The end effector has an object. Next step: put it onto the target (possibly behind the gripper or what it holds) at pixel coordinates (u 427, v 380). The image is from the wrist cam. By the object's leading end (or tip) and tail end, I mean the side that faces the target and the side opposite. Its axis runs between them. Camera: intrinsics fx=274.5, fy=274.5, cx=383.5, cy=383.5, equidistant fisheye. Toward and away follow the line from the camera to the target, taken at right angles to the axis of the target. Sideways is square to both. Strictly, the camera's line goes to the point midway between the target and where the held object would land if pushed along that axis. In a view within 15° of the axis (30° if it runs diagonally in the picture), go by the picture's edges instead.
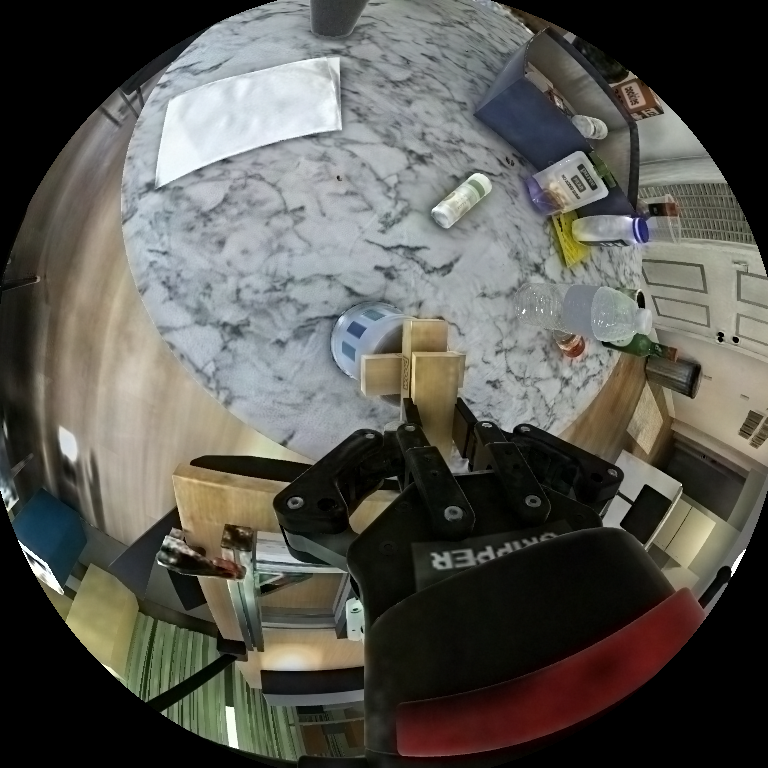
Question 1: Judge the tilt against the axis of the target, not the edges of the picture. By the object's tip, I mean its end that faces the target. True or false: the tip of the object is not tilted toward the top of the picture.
False

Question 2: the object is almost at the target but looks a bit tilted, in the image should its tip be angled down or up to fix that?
its tip should be angled down.

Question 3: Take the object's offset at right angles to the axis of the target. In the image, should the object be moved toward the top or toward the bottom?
Top

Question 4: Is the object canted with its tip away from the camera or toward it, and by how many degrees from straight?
Tip away from the camera, 12°

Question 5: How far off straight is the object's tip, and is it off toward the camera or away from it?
12°, away from the camera

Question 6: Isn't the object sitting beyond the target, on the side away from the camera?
Yes

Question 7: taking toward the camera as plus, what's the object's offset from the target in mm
-10.8 mm
